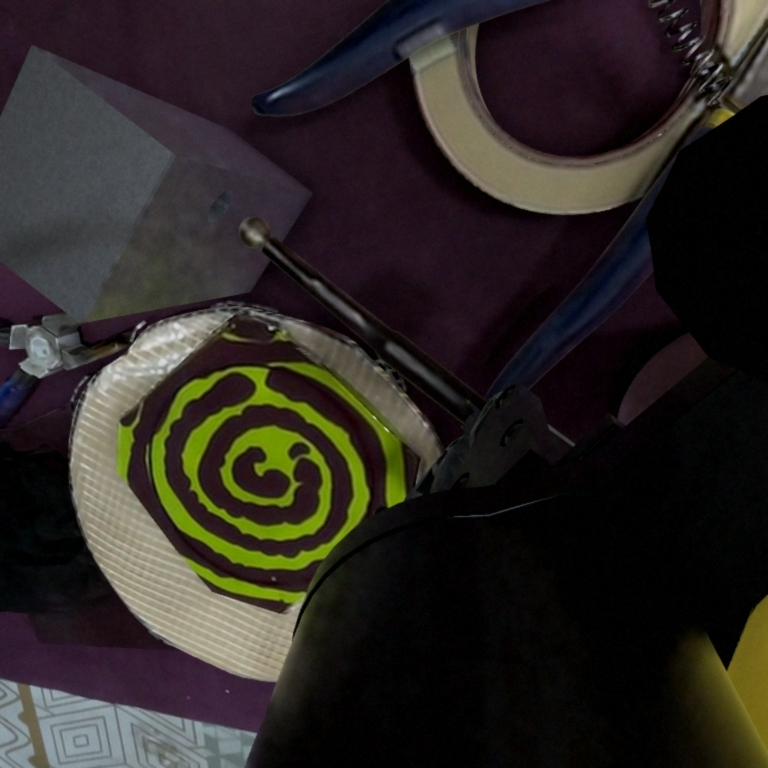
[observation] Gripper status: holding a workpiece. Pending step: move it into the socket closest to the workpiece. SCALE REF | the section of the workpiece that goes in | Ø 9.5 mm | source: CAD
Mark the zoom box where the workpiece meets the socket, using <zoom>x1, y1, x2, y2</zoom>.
<zoom>180, 150, 360, 330</zoom>
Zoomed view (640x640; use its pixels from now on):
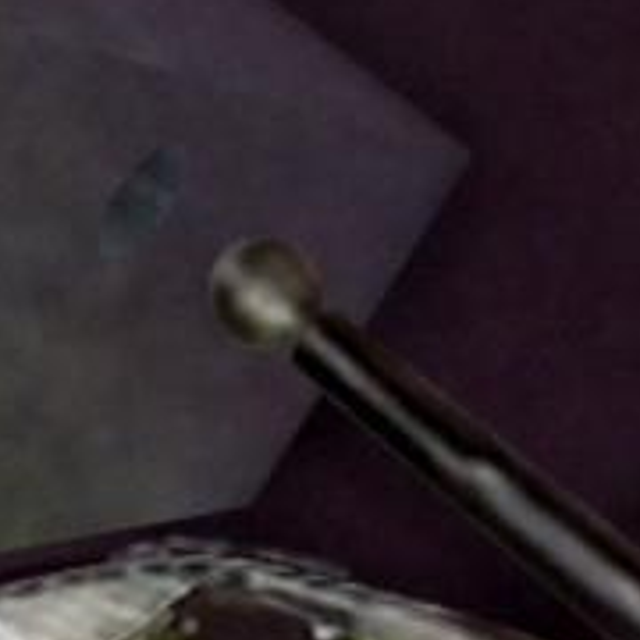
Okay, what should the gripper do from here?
Swing the workpiece's rear end 5 degrees toward the camera, pivoting on its leading end. Move the workpiece 2.9 mm toward the camera. Then guide it straight in.
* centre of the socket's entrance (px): (143, 201)
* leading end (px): (222, 257)
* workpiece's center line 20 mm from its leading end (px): (405, 406)
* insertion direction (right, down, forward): [-0.79, -0.61, 0.02]
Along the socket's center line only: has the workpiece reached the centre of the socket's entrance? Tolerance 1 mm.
no
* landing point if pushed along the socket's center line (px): (156, 207)
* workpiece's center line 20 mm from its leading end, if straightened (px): (406, 398)
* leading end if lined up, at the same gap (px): (210, 253)
